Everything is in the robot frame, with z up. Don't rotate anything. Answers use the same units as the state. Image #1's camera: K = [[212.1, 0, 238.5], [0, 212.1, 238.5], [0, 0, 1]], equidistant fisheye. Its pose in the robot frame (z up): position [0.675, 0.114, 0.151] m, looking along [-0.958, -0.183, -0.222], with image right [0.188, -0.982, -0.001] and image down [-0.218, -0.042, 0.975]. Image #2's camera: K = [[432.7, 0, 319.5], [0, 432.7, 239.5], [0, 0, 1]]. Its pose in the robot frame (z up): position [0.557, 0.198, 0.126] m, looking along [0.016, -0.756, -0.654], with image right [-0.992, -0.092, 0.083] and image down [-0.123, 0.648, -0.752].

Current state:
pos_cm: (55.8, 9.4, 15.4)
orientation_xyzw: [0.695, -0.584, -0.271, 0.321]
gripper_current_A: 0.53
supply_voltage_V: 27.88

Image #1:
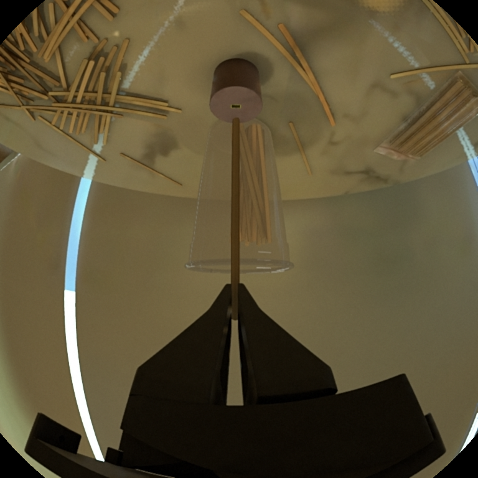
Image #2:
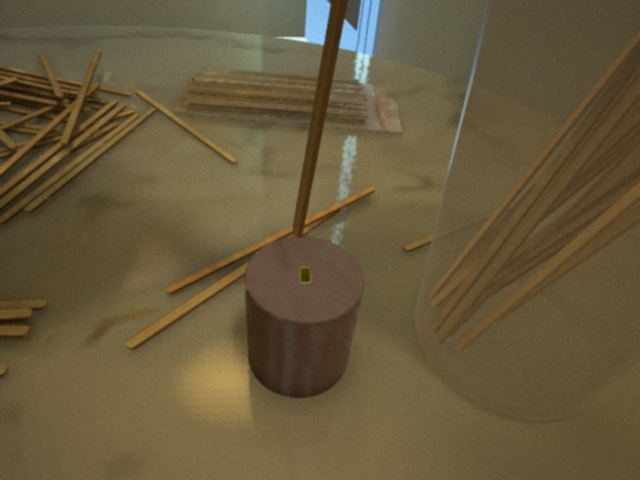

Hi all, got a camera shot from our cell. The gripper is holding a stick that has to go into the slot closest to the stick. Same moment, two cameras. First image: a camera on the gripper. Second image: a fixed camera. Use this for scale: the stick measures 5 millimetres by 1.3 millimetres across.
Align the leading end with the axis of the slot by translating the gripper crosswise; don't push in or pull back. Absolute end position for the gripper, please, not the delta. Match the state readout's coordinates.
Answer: (55.4, 9.4, 15.4)
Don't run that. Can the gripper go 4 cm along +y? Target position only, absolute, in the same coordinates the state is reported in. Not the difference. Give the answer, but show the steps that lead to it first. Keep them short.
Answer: Now at (55.8, 9.4, 15.4)
Move by (0.0, 4.0, 0.0)
x: 55.8 + 0.0 = 55.8
y: 9.4 + 4.0 = 13.4
z: 15.4 + 0.0 = 15.4
Answer: (55.8, 13.4, 15.4)
